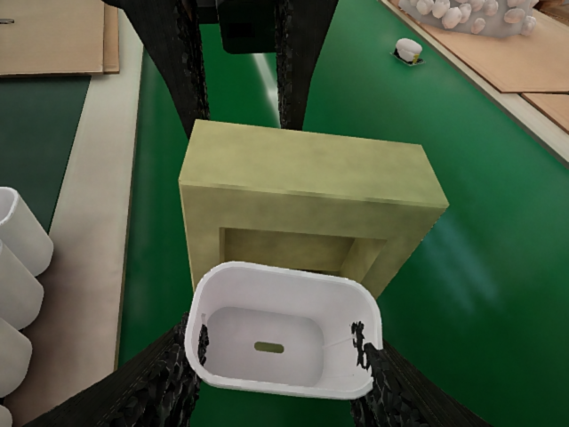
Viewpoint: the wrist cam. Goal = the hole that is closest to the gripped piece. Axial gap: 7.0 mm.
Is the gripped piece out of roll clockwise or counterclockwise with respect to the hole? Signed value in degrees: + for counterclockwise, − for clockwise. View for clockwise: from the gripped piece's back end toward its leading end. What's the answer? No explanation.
-3.3

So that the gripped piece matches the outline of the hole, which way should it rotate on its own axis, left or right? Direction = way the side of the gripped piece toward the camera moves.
left

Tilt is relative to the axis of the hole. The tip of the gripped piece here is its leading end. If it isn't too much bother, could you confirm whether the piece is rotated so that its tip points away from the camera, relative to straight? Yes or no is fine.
No

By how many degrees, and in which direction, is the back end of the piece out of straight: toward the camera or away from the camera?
11.5°, away from the camera

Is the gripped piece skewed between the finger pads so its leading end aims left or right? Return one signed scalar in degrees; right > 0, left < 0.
3.4

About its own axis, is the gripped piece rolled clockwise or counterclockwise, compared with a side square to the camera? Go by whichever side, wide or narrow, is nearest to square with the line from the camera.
clockwise

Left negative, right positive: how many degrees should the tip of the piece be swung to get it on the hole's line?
-6.5°

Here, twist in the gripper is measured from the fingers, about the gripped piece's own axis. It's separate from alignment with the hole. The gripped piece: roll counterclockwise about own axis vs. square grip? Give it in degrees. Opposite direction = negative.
-9.3

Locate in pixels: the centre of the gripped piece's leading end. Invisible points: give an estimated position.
(279, 291)

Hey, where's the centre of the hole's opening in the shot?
(292, 275)

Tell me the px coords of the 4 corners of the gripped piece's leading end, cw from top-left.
(221, 257), (363, 280), (317, 314), (218, 300)

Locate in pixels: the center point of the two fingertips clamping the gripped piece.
(276, 333)

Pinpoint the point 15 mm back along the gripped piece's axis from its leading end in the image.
(273, 344)

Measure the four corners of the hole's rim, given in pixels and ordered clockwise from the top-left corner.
(219, 226), (387, 239), (344, 308), (219, 302)

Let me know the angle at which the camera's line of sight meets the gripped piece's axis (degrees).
74.1

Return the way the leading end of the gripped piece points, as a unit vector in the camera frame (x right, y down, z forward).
[0.10, -0.87, 0.49]

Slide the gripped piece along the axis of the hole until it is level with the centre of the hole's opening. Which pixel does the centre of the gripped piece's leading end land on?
(279, 271)
